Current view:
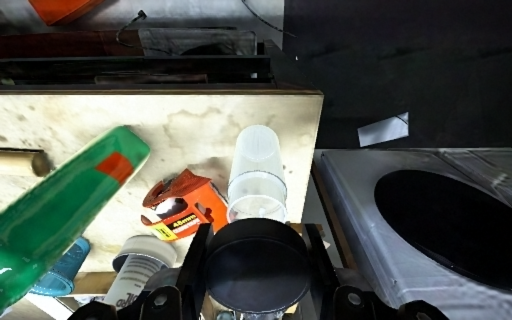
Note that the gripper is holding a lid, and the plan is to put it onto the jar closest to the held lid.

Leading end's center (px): [257, 258]
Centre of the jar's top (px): [256, 216]
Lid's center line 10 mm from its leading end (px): [257, 275]
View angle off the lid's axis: 48.1°
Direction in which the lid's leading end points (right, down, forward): [0.01, -0.38, 0.92]
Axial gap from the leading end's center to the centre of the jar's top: 34.6 mm
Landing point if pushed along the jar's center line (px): [257, 206]

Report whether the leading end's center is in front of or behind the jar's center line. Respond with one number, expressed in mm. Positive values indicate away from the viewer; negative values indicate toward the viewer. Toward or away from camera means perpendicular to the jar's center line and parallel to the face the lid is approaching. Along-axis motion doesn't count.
-9.5

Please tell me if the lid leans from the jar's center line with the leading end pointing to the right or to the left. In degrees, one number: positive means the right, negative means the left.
0.0

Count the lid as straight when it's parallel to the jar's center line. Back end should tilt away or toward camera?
away

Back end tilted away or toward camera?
toward

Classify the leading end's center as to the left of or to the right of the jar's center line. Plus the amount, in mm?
Right, 0.5 mm
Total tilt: 11.3°
